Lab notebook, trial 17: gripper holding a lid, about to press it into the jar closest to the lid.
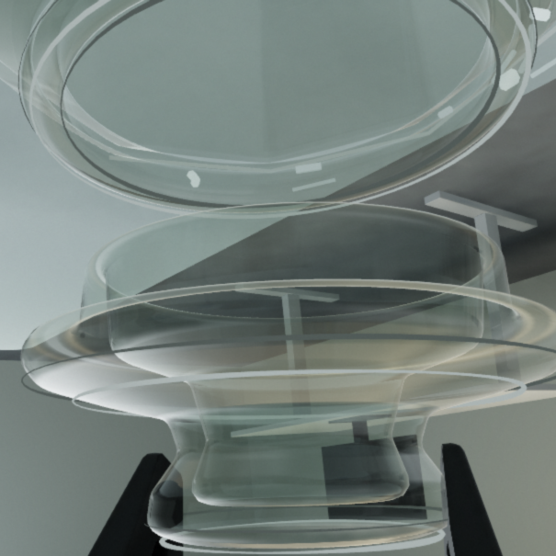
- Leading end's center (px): (293, 275)
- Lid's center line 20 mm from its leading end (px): (297, 378)
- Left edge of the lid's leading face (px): (95, 283)
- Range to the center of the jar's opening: 14.1 cm
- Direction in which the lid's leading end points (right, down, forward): [-0.03, -0.99, 0.14]
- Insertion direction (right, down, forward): [-0.10, -0.98, 0.15]
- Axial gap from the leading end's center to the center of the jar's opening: 30 mm
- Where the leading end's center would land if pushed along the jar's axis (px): (278, 128)
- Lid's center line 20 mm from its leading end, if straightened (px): (304, 378)

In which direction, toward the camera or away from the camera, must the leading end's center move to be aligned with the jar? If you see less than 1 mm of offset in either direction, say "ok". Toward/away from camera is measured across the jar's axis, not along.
Toward

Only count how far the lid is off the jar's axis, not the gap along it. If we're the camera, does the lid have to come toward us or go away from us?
toward us

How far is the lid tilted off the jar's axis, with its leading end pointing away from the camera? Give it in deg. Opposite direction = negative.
-1

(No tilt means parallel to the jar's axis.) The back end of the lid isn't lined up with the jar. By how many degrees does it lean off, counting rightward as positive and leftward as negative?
-4°
